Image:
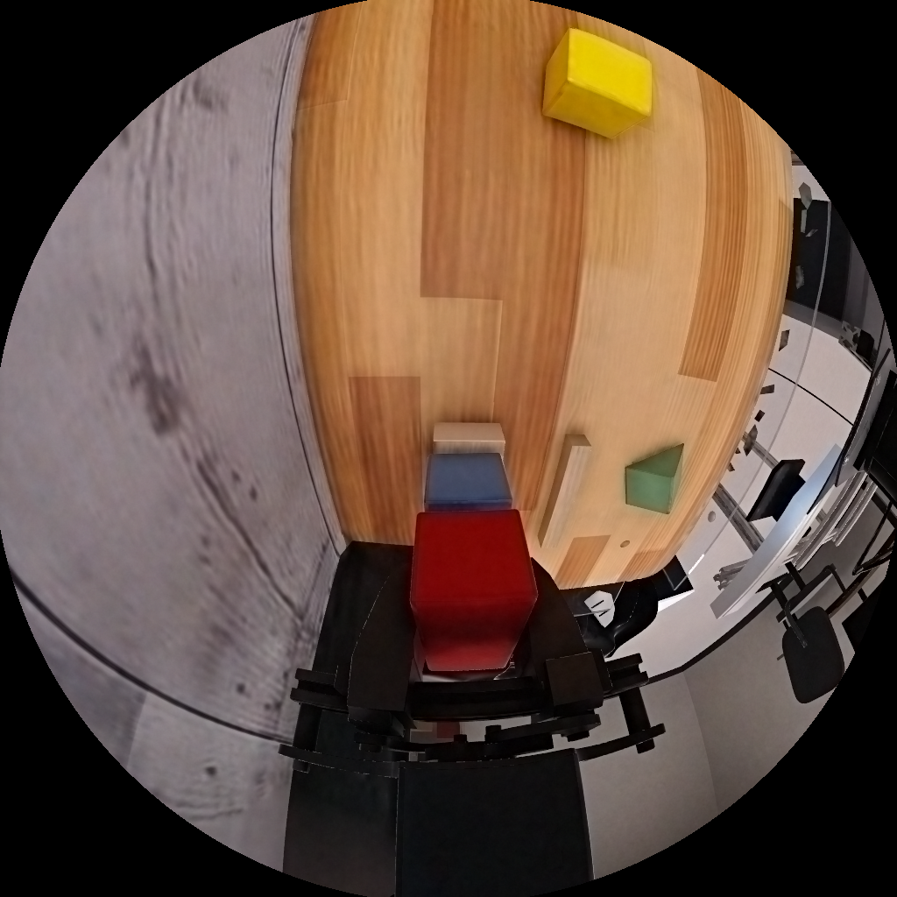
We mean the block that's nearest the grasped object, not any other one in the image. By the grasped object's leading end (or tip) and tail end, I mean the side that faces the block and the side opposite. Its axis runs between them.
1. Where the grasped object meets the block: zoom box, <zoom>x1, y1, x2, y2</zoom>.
<zoom>300, 400, 610, 710</zoom>
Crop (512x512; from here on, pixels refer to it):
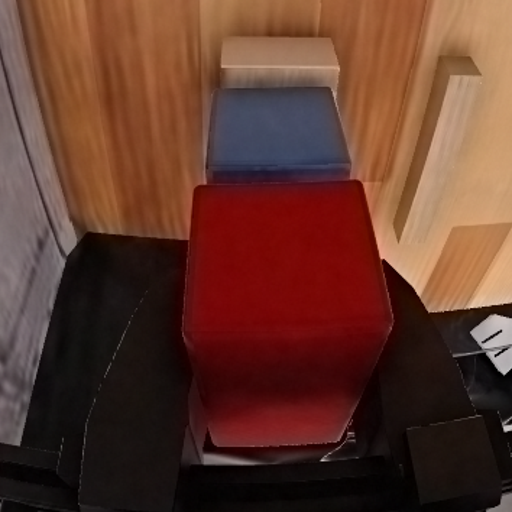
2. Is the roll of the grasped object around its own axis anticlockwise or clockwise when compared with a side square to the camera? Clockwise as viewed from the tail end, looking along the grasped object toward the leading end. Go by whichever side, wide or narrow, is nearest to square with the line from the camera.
clockwise
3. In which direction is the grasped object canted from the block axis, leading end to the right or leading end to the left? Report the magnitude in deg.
0°
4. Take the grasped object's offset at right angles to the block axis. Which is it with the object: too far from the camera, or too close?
Too close to the camera, 3.8 mm.
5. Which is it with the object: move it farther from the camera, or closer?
Move it farther from the camera, 3.8 mm.
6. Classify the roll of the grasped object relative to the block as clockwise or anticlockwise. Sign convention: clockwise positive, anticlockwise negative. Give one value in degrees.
-1
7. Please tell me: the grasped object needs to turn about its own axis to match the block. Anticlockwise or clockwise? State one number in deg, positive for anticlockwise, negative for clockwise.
-1
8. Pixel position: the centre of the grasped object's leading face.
(275, 276)
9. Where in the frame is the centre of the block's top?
(273, 257)
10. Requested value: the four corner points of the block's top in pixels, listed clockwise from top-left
(200, 164), (355, 161), (324, 318), (215, 320)
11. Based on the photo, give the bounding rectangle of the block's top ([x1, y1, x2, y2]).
[200, 161, 355, 320]
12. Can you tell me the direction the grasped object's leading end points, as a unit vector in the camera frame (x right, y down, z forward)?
[-0.01, -0.56, 0.83]
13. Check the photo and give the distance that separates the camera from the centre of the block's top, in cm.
12.2 cm
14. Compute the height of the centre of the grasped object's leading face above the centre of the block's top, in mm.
8.2
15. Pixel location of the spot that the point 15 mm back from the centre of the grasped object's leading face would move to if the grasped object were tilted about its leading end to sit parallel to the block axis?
(278, 336)
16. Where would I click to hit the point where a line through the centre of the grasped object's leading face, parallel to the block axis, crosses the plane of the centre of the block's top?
(273, 247)
